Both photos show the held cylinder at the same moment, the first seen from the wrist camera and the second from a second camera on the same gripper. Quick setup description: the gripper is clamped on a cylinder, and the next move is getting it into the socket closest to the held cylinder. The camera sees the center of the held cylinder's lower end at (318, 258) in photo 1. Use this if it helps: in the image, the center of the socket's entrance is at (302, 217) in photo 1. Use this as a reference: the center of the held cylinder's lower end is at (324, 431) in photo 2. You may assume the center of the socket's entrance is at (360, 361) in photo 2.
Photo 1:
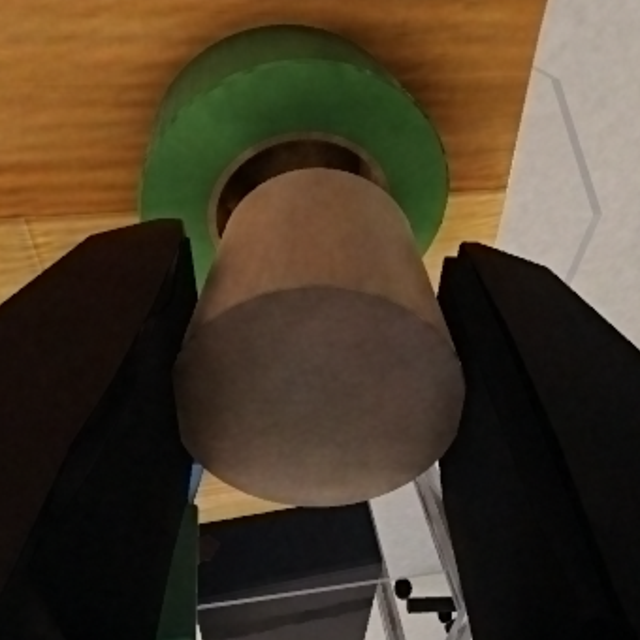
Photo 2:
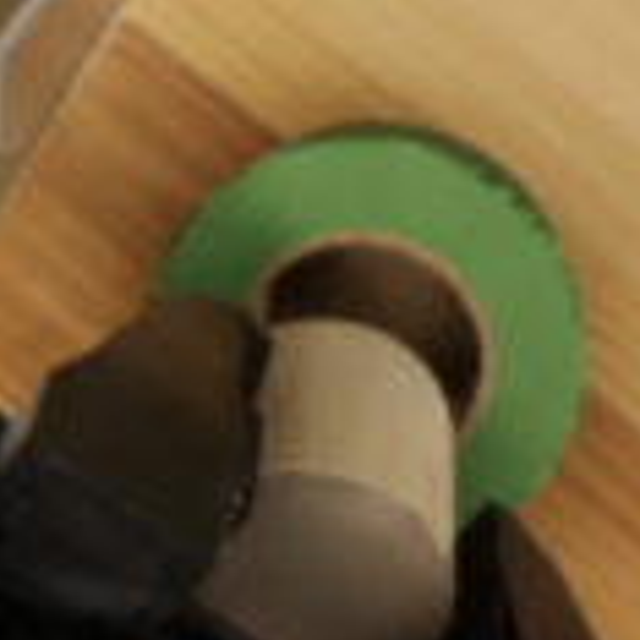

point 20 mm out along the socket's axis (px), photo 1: (321, 287)
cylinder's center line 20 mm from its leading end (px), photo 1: (318, 344)
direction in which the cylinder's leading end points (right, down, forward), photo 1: [-0.01, -0.44, 0.90]
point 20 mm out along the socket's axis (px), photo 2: (342, 409)
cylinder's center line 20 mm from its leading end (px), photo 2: (311, 533)
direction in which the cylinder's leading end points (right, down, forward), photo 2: [0.08, -0.44, 0.90]
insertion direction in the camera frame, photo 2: [0.15, -0.23, 0.96]
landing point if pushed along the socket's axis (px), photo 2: (342, 386)
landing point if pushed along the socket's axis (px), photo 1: (300, 198)

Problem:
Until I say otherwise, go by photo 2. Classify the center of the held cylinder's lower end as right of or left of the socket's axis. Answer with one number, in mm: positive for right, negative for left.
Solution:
-1.0

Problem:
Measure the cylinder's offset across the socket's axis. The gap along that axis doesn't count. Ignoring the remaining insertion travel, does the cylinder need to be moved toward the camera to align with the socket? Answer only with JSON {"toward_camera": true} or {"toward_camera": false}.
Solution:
{"toward_camera": true}

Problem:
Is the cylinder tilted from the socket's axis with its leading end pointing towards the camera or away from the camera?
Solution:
towards

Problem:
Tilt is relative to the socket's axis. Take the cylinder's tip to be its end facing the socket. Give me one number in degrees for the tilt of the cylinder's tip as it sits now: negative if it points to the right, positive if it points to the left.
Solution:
+7°

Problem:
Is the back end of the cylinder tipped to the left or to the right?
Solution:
right
